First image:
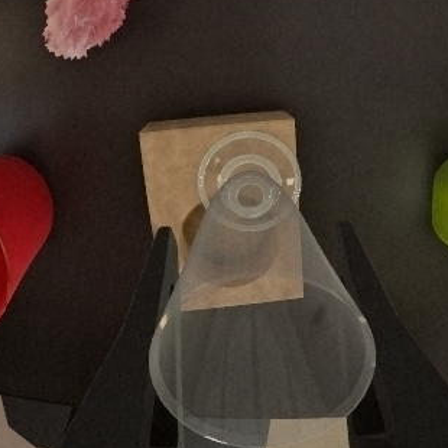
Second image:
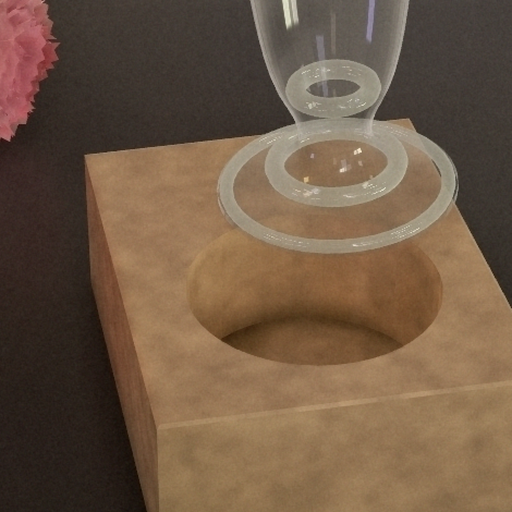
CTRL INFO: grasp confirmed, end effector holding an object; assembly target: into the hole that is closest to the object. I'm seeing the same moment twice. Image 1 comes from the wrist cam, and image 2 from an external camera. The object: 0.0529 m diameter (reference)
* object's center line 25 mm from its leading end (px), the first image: x=250, y=196
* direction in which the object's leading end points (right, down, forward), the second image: [0.10, 0.79, 0.60]
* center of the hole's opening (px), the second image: x=313, y=285
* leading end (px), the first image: x=249, y=181
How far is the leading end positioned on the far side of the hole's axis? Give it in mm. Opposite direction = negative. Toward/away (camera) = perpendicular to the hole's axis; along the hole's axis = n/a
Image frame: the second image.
34.6
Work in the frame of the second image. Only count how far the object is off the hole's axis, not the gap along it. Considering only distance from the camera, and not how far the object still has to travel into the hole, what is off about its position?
It is too far from the camera
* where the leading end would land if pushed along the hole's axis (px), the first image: x=249, y=180
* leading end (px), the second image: x=336, y=188
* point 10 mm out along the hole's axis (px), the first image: x=230, y=250
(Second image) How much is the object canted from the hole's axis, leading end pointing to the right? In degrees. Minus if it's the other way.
3
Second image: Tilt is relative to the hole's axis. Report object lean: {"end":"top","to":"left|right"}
{"end":"top","to":"left"}
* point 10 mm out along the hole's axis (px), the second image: x=314, y=246
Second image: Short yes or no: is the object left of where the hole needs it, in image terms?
No
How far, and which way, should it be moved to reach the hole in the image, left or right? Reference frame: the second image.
4.3 mm left
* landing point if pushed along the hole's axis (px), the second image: x=336, y=195
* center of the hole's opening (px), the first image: x=229, y=242
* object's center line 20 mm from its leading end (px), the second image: x=334, y=111
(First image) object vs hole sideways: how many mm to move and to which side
15.7 mm, left
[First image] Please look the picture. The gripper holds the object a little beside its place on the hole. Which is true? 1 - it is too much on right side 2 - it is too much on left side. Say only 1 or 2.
1
